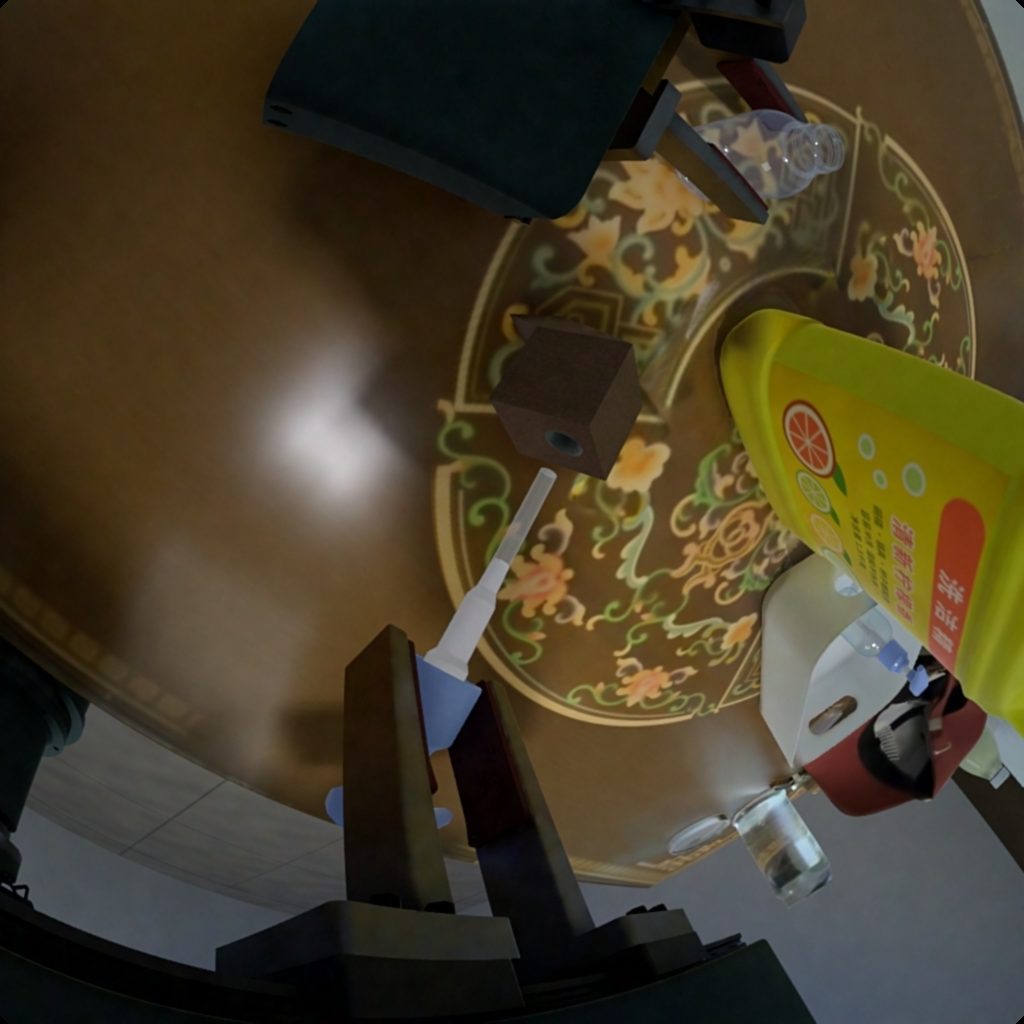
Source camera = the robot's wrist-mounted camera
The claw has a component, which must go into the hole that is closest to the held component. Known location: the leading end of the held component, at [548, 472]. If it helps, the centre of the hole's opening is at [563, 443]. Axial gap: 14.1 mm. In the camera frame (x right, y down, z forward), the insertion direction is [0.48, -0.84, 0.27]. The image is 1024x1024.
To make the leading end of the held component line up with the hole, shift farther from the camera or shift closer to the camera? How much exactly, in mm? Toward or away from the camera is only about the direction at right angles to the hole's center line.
Farther, 9.2 mm
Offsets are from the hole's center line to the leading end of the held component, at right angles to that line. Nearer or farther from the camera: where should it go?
farther
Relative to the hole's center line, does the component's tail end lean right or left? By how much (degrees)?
Right, 1°
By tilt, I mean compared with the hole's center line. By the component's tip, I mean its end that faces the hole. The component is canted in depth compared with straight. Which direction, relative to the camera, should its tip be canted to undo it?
Toward the camera
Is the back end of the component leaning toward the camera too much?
Yes
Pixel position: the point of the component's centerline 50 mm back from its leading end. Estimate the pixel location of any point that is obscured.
[457, 644]
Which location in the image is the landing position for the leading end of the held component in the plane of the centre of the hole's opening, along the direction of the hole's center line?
[571, 431]
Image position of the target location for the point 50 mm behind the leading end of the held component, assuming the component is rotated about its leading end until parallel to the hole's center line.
[453, 642]
